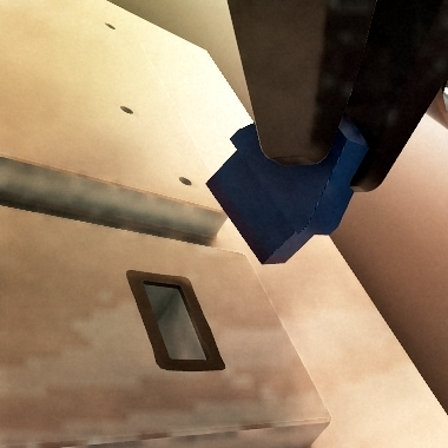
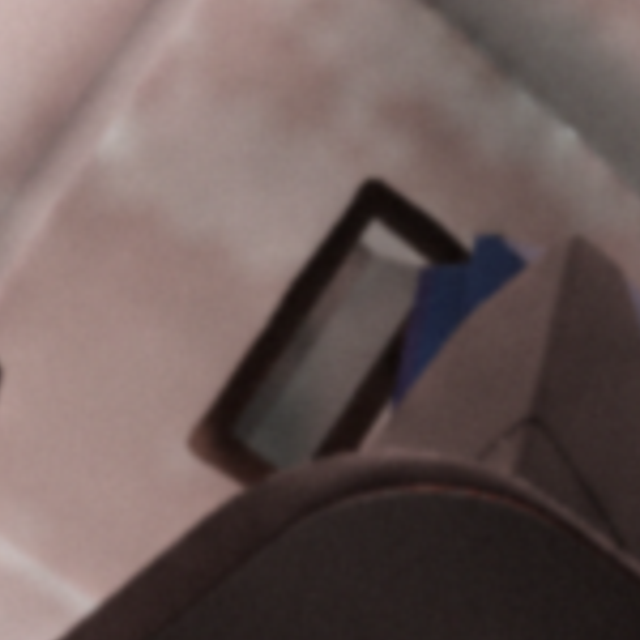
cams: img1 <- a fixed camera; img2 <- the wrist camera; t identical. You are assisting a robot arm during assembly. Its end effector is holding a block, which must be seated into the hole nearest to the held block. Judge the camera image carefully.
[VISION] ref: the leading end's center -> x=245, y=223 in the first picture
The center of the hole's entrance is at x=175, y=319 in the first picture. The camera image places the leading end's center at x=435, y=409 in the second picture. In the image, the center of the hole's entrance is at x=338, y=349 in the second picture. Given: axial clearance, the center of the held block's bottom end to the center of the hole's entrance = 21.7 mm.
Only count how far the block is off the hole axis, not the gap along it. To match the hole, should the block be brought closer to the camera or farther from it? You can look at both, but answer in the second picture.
Farther
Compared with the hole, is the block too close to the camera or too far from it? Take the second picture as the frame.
Too close
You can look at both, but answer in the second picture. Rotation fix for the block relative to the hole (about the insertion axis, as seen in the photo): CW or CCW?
CW
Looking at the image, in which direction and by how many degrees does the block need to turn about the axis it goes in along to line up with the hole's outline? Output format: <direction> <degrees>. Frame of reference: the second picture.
clockwise 20
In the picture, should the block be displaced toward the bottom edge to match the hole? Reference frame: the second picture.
No
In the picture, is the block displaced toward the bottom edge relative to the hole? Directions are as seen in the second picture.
Yes
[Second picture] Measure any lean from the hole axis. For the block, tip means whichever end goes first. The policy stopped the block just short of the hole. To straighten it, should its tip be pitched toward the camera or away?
Its tip should be pitched toward the camera.
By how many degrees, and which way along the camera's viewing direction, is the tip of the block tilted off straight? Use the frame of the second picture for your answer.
4° away from the camera
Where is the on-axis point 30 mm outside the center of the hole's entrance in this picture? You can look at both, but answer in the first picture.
x=261, y=192
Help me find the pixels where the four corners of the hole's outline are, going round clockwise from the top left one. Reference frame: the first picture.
x=141, y=280, x=180, y=285, x=211, y=360, x=169, y=359
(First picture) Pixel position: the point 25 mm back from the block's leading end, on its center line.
x=341, y=126
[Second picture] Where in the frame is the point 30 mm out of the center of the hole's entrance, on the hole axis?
x=550, y=421
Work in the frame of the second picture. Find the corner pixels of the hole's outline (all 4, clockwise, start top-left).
x=374, y=214, x=443, y=270, x=300, y=486, x=227, y=432
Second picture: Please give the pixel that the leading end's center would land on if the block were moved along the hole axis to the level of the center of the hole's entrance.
x=290, y=358
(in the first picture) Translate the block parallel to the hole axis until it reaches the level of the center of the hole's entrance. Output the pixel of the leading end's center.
x=186, y=310
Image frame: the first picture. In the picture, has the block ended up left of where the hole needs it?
No
